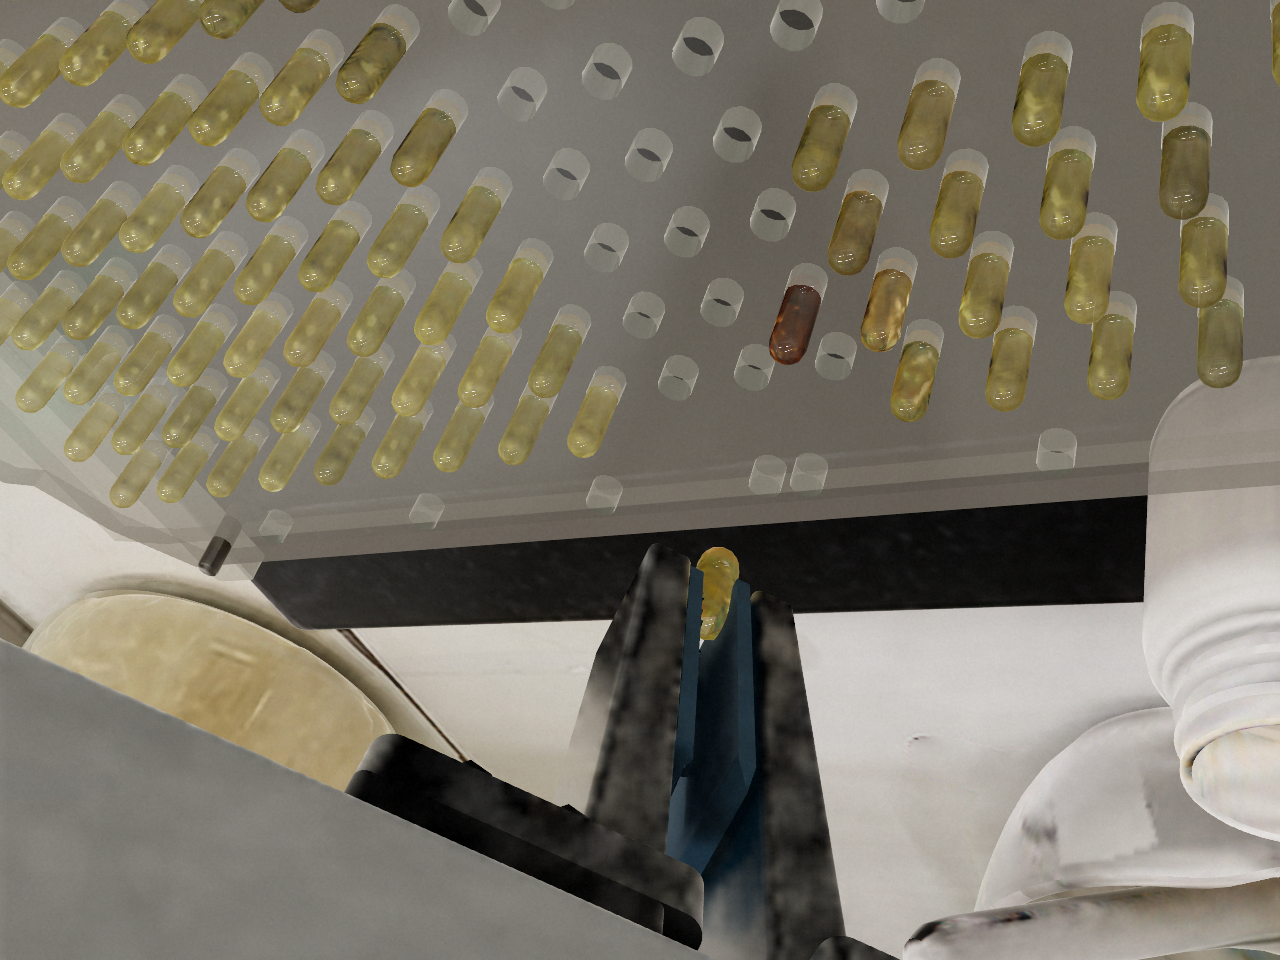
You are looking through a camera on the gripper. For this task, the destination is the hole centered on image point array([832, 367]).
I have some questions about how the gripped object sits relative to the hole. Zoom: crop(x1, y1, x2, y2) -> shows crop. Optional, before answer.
crop(430, 210, 1000, 780)
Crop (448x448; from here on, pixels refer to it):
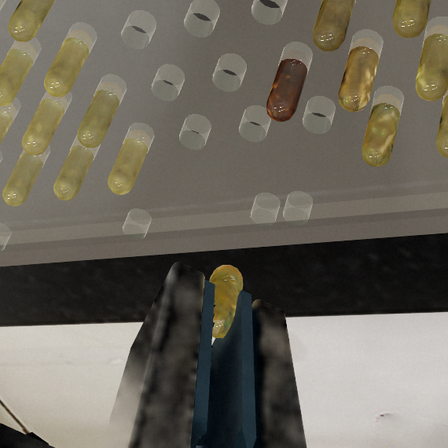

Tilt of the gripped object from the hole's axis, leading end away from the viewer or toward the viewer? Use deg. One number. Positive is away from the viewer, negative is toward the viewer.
23

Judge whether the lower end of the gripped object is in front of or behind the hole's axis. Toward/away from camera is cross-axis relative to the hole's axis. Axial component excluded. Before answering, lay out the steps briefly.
Leading end at x=228, y=272, hole at x=316, y=123
Gap along the axis ≈ 49.4 mm
Pushed straight in, it lands at x=284, y=95
Its miss has a component of 17.8 px toward the viewer
Scale that way ≈ 3.33 px/mm
Offset = 17.8 / 3.33 = 5.3 mm
Answer: in front

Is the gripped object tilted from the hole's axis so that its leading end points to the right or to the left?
left
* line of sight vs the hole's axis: 45 deg
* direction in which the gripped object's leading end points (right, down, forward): [0.15, -0.45, 0.88]
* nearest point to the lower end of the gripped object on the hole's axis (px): x=266, y=301
